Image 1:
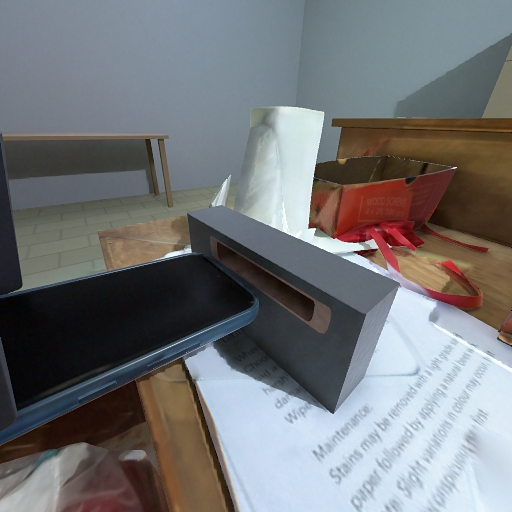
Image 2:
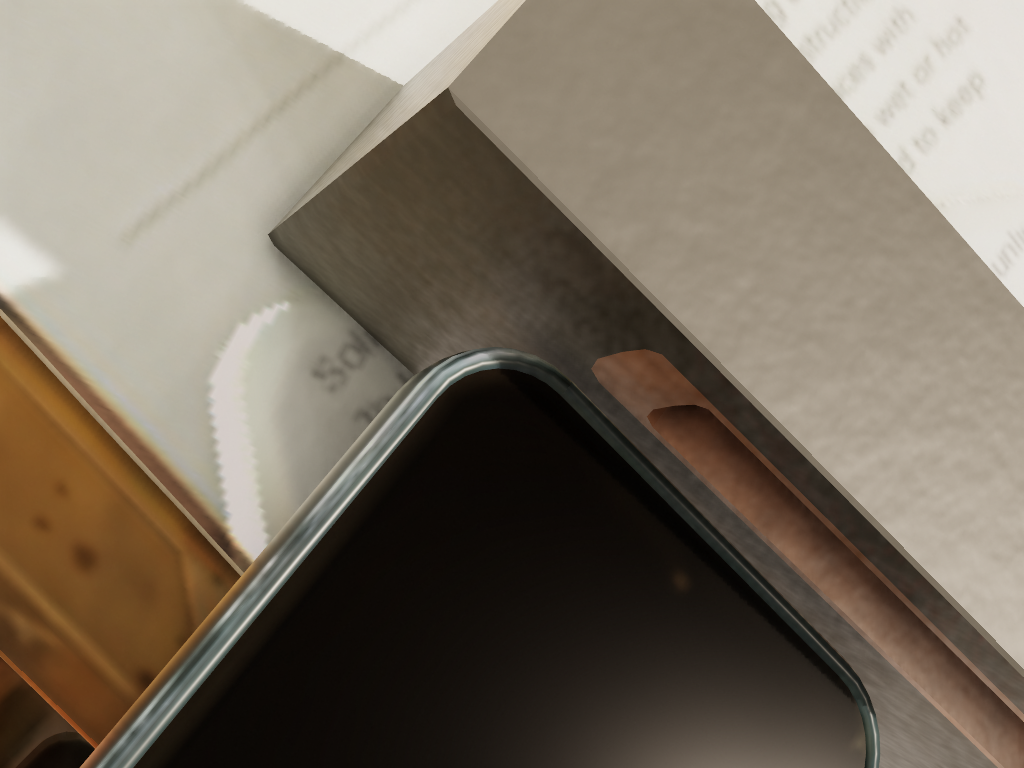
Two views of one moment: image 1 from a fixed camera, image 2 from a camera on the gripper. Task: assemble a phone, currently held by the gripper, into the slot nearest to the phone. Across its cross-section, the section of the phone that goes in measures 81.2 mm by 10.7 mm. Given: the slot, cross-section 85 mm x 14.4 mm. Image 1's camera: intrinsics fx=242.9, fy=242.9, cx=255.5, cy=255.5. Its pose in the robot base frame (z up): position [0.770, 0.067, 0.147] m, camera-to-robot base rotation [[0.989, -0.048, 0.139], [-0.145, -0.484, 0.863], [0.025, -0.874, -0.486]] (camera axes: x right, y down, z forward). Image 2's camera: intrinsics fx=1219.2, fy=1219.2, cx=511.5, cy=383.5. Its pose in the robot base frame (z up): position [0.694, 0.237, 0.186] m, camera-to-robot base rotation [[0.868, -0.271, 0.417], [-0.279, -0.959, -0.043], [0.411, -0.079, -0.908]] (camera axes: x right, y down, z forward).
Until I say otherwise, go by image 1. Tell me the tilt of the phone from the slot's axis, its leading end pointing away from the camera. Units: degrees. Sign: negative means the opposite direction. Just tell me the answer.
2
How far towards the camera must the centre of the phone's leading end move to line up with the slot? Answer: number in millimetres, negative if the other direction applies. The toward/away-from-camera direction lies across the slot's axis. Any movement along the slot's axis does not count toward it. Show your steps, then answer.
Image 1: leading end at (229, 277), slot at (256, 275)
Image 2: leading end at (696, 524), slot at (896, 631)
Let g be the gap along the axis, d the offset away from image 1's camera, and s the offset downward in image 1
s ≈ -5.9 mm
In image 1 it looks 17.3 mm out along the axis: 0.83 g + 0.56 d + 0.01 s = 17.3
In image 2 it looks -27.0 mm across the axis (right is positive): -1.0 d + 0.05 s = -27.0
Solving: g = 2.9 mm, d = 26.7 mm
Final answer: 26.7
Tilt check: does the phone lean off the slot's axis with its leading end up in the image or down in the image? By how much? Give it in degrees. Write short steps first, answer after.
Leading end at (229, 277)
50 mm back along its center line: (155, 302)
If it were straight, that would be at (157, 309)
The difference has a component of 7.2 px up in the image
At about 1.77 px/mm, that's 7.2 / 1.77 = 4.1 mm
Its back end leans asin(4.1 / 50) = 5° that way, so its leading end points down in the image
Final answer: down, 5°
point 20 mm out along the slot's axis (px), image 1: (229, 288)
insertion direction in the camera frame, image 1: [0.75, -0.30, 0.58]
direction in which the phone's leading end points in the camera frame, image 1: [0.77, -0.22, 0.60]
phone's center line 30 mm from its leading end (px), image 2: (567, 719)
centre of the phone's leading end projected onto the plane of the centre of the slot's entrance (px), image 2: (709, 506)
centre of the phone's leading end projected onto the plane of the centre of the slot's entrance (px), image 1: (232, 276)
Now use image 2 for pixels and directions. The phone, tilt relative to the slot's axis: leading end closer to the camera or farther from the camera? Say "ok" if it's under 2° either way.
farther
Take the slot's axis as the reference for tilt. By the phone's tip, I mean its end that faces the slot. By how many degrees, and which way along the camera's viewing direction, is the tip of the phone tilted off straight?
5° away from the camera
